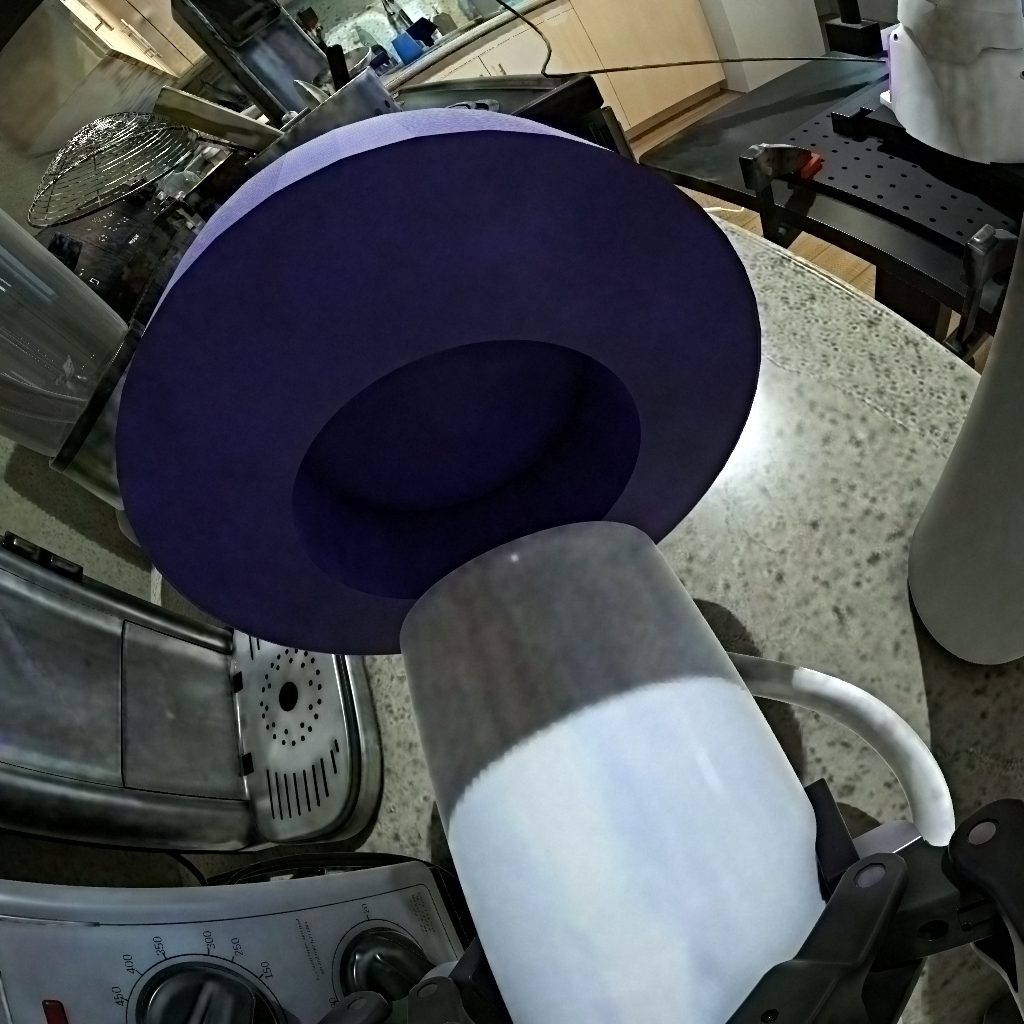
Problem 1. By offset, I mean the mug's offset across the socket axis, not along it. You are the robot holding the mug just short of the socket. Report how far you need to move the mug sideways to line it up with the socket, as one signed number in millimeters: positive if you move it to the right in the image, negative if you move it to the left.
-2 mm
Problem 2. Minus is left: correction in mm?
-2 mm
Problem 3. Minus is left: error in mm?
2 mm
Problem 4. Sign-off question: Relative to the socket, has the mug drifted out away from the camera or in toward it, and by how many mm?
Out away from the camera, 35 mm
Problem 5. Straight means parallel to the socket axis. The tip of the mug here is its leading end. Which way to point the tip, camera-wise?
Away from the camera.
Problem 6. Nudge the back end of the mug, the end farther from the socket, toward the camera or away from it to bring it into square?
Toward the camera
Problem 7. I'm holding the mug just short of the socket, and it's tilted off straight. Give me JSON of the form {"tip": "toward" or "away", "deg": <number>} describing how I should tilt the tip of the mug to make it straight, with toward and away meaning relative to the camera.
{"tip": "away", "deg": 5}
